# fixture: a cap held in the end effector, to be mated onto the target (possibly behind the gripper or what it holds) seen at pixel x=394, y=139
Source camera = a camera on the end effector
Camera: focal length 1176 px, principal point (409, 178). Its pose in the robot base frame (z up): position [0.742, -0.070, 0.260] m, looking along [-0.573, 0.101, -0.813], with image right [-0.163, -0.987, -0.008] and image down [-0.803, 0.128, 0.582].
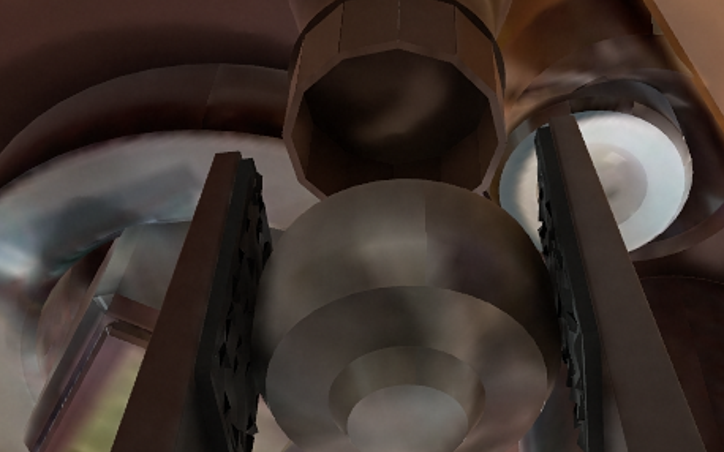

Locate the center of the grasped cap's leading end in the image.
(404, 289)
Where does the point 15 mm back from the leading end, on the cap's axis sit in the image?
(406, 363)
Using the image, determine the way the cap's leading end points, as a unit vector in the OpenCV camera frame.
[-0.02, -0.60, 0.80]
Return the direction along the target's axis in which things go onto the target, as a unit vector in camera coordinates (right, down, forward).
[0.01, -0.58, 0.81]
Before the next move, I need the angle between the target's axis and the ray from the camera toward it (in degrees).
34
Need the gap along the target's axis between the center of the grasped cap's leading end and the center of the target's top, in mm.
30.1
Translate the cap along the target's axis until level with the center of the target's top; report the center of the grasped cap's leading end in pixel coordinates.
(406, 170)
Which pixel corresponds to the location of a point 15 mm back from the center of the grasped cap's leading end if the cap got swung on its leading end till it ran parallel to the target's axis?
(403, 361)
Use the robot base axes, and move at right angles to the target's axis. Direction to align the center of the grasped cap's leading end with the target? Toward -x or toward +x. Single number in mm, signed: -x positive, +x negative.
-6.5
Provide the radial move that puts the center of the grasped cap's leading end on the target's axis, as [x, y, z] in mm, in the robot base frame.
[6.5, 0.9, 0.0]
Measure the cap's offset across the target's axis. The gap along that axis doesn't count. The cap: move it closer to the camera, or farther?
Closer
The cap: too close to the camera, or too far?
Too far
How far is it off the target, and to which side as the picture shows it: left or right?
2.1 mm to the right
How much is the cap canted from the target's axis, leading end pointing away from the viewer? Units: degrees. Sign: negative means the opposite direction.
-1
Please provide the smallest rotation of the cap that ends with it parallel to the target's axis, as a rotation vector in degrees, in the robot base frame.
[-1, 2, 0]
